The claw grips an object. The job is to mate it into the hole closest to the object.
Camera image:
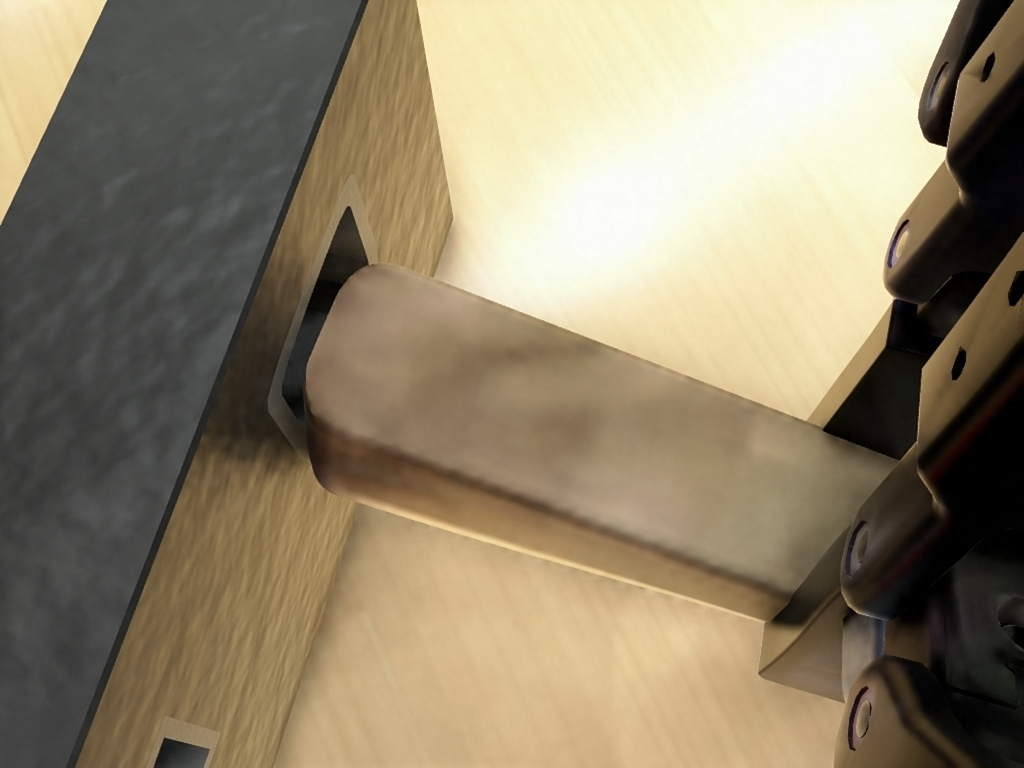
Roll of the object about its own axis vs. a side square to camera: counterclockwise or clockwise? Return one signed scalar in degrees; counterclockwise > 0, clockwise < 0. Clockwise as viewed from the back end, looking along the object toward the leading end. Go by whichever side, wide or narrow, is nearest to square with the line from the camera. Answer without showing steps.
-26.7

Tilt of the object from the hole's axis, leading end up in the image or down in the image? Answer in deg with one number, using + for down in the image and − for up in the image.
-2.1

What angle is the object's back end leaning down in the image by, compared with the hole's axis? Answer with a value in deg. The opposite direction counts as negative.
2.1
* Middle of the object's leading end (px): [321, 375]
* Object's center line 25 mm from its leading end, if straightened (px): [504, 421]
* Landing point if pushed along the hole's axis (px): [313, 373]

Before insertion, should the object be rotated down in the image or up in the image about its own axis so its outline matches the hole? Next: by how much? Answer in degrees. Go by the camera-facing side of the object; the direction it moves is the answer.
9.5° down

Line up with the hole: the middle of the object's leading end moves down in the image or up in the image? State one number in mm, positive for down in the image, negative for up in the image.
-6

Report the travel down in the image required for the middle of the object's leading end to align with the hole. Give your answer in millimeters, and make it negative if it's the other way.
-6
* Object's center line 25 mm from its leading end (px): [503, 428]
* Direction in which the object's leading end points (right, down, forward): [-0.96, -0.27, 0.07]
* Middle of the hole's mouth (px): [333, 334]

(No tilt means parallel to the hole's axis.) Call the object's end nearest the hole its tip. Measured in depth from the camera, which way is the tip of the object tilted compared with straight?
Toward the camera

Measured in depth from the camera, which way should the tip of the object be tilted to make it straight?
Away from the camera

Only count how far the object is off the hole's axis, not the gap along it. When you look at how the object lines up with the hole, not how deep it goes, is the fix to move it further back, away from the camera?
Yes
